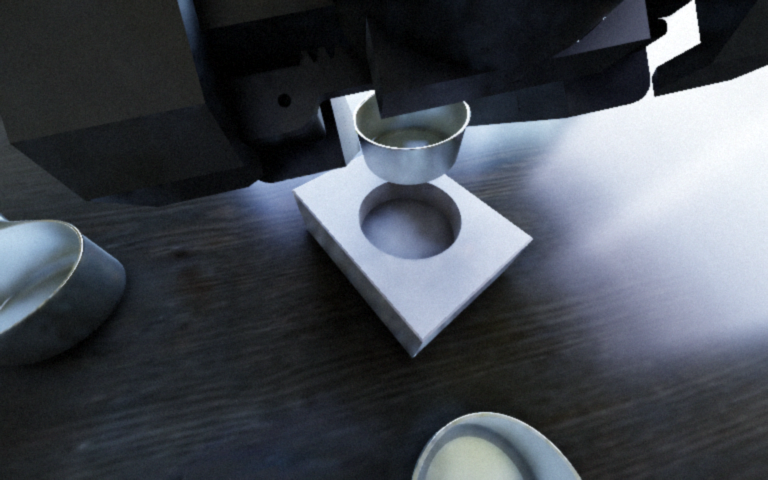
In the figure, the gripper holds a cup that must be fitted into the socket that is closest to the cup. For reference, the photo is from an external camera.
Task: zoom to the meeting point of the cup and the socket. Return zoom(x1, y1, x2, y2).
zoom(310, 30, 540, 260)
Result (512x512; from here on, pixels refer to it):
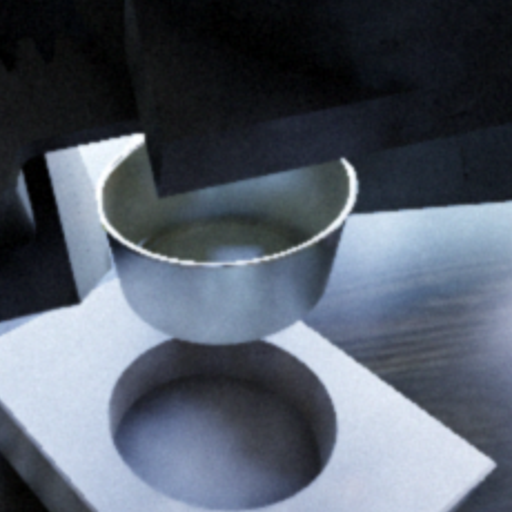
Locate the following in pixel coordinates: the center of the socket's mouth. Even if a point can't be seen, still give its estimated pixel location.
(222, 411)
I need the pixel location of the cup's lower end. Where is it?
(222, 275)
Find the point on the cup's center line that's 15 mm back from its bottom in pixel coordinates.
(222, 224)
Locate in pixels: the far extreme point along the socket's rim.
(232, 332)
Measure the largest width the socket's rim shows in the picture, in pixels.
230
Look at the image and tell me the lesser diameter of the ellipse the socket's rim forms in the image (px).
177
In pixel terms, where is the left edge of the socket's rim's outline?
(110, 397)
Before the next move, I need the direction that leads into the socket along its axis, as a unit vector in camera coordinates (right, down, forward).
[-0.02, 0.56, 0.83]
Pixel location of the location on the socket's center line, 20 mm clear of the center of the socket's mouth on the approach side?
(231, 354)
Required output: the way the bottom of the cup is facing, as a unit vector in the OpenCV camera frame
[0.09, 0.55, 0.83]
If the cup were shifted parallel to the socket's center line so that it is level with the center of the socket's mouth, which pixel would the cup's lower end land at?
(217, 316)
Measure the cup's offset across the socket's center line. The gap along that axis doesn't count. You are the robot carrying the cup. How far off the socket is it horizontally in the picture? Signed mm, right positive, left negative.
-5 mm
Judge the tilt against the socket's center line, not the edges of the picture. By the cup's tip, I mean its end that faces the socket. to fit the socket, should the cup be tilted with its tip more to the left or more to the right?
left
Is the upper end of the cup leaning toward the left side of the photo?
Yes
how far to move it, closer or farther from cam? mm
closer, 35 mm
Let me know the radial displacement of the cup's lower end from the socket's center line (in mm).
35
